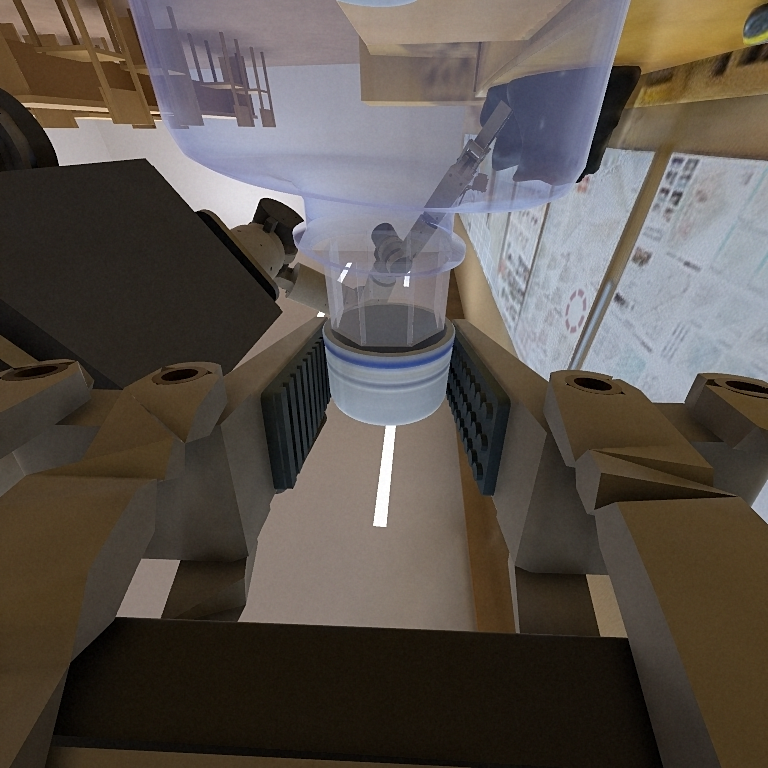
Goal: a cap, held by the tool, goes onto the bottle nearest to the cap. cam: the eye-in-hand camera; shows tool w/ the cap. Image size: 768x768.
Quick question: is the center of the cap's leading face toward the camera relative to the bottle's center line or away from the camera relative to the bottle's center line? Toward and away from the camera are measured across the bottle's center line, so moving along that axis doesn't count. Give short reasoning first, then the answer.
Leading end at [388, 325], bottle at [388, 318]
Gap along the axis ≈ 2.6 mm
Pushed straight on, it lands at [388, 315]
Its miss has a component of 2.9 px away from the camera
Scale that way ≈ 1.81 px/mm
Offset = 2.9 / 1.81 = 1.6 mm
So: away

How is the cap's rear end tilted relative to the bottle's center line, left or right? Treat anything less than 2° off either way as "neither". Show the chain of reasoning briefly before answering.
Leading end at [388, 325]
20 mm back along its center line: [388, 388]
If it were straight, that would be at [389, 385]
The difference has a component of 1.0 px left
At about 3.4 px/mm, that's 1.0 / 3.4 = 0.3 mm
Its rear end leans asin(0.3 / 20) = 1° that way, so its leading end points right
So: neither

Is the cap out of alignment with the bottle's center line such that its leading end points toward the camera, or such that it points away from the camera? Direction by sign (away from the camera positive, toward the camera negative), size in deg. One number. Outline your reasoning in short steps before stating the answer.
Leading end at [388, 325]
20 mm back along its center line: [388, 388]
If it were straight, that would be at [389, 385]
The difference has a component of 2.8 px toward the camera
At about 2.12 px/mm, that's 2.8 / 2.12 = 1.3 mm
Its rear end leans asin(1.3 / 20) = 4° that way, so its leading end points away from the camera
So: 4
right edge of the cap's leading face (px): [454, 325]
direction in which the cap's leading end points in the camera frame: [0.00, -0.83, -0.56]
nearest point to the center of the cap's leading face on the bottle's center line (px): [388, 328]
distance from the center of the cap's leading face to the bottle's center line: 1.6 mm
